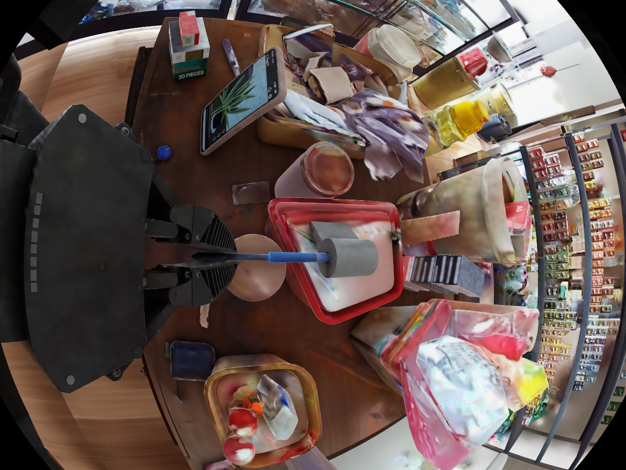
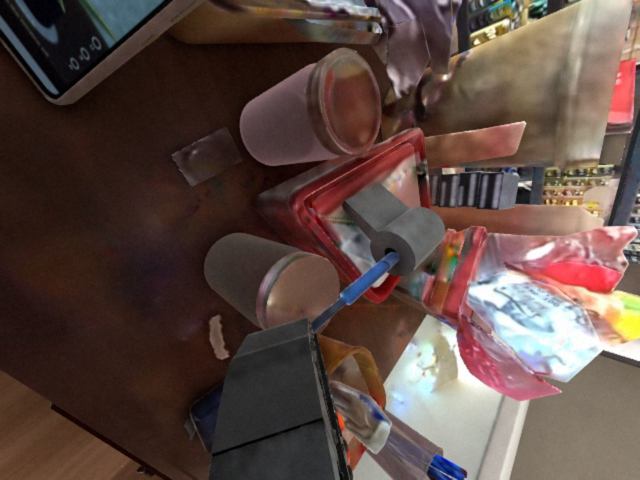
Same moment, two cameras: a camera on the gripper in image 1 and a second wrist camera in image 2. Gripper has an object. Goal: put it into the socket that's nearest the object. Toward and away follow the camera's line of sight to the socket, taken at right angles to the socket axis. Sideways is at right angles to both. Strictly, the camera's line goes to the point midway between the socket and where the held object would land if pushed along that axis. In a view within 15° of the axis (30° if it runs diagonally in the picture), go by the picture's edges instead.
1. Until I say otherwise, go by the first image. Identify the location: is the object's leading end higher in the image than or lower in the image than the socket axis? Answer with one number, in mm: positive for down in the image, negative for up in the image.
-0.5
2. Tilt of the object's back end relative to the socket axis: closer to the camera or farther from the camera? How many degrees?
1° farther
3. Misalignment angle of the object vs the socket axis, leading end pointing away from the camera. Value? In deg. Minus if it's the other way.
-1
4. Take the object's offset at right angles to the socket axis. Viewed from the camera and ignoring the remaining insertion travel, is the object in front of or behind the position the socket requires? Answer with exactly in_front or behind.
in_front
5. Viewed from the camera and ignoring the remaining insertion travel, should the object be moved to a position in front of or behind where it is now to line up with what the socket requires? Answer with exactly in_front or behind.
behind
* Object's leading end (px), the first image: (328, 257)
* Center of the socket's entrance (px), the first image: (326, 258)
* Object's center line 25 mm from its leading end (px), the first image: (302, 257)
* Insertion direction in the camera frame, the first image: [0.90, 0.04, 0.43]
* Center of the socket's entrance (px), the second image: (391, 254)
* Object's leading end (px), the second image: (395, 255)
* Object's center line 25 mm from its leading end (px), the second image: (374, 273)
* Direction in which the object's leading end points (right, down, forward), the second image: [0.72, -0.44, 0.54]
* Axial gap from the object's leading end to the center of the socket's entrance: 0.4 mm
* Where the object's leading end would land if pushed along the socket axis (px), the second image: (396, 255)
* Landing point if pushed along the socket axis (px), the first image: (328, 257)
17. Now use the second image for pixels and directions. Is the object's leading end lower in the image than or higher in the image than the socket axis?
Lower
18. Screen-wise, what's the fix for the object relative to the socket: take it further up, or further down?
Take it further up on the screen.
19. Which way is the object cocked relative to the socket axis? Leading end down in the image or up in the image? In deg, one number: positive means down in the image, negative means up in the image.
1
